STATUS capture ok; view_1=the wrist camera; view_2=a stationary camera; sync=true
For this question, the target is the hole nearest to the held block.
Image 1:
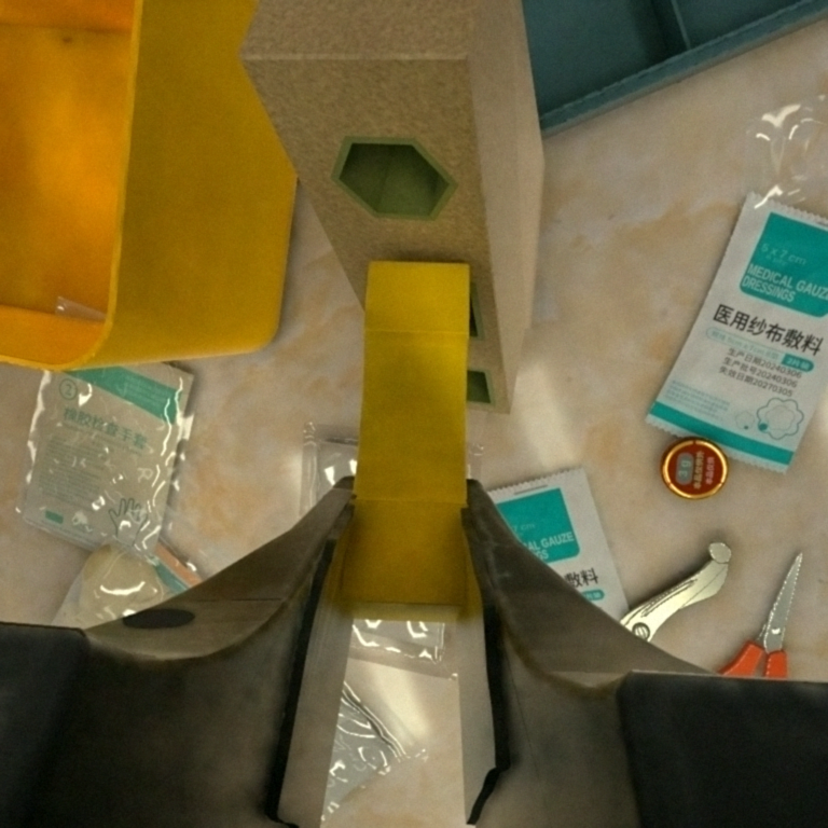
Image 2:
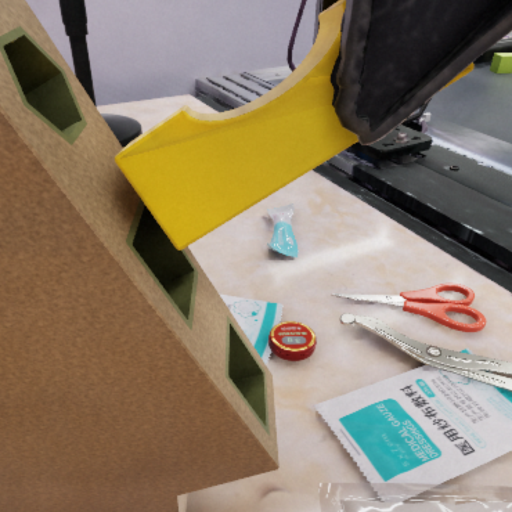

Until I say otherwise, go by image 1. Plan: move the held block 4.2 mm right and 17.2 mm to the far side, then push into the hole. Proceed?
No. Swing the held block's tail end 9 deg left and 6 deg to the far side, pivoting on its leading end. Turn it 10 deg counterclockwise, as seen from its tail end. Then make that move, and push it straight in.
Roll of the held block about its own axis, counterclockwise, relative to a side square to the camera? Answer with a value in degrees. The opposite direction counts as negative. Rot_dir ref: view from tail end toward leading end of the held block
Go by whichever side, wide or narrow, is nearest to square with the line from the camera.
1
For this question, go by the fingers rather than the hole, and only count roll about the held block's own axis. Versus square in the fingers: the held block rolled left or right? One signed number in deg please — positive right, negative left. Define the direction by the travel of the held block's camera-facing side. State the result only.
0
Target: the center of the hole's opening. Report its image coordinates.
(431, 309)
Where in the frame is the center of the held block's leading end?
(418, 294)
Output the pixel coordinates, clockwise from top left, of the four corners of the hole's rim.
(379, 278), (468, 286), (478, 337), (400, 329)
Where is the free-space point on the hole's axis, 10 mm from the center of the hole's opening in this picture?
(424, 341)
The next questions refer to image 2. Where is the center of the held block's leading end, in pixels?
(151, 196)
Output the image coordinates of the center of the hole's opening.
(167, 259)
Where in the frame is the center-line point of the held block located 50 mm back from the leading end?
(326, 82)
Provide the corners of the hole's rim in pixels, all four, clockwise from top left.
(146, 199), (194, 270), (188, 321), (132, 244)
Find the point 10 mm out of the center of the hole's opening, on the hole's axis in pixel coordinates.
(198, 245)
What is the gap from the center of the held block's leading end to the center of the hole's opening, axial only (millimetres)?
5.9 mm
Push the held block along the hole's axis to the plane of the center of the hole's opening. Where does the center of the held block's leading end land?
(131, 205)
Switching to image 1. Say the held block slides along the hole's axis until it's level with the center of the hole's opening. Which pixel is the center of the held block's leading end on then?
(423, 273)
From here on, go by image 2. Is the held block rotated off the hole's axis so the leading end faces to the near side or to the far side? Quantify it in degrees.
Near side, 8 deg
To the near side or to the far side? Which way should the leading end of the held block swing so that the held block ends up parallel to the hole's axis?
Far side
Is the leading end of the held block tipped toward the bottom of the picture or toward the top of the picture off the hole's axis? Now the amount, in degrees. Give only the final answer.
Down, 7 deg
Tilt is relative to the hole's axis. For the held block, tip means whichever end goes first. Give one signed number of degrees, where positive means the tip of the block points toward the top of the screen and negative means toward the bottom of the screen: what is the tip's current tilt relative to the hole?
-7
